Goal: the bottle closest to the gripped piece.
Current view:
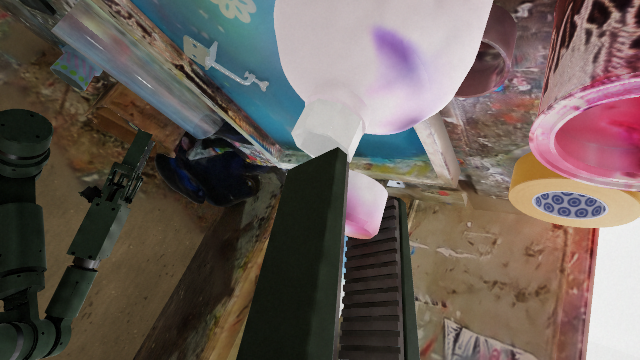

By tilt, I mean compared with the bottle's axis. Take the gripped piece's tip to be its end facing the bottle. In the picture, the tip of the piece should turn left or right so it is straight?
right
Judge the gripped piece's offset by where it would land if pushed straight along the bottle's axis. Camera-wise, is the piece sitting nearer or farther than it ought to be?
farther
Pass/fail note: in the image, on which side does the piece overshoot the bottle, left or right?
Right
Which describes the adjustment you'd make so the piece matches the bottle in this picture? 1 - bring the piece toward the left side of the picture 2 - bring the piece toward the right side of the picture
1
